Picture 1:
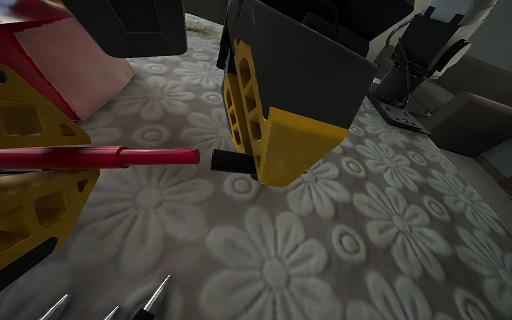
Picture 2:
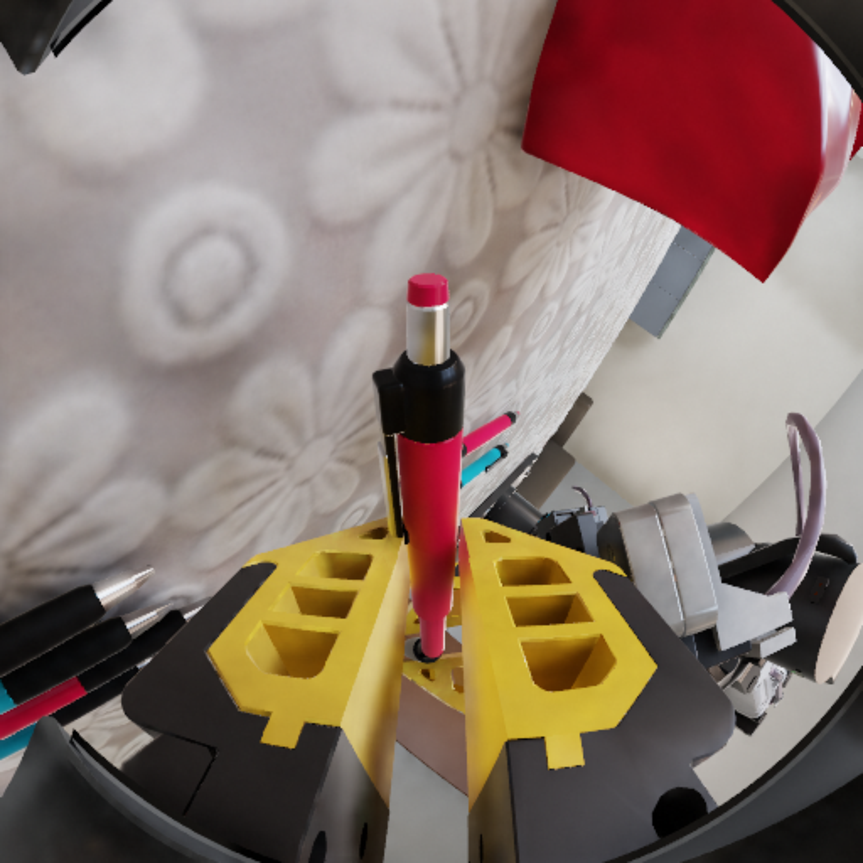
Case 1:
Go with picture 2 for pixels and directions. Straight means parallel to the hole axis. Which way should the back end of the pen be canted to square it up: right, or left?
It should be canted right.
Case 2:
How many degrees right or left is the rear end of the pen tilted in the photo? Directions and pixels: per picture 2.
11° left.
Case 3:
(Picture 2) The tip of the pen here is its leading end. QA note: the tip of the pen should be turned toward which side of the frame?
Left
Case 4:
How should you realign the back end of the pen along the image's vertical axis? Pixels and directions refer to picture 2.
Tilt it down
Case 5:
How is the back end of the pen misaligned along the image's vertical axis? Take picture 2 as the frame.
Tilted up
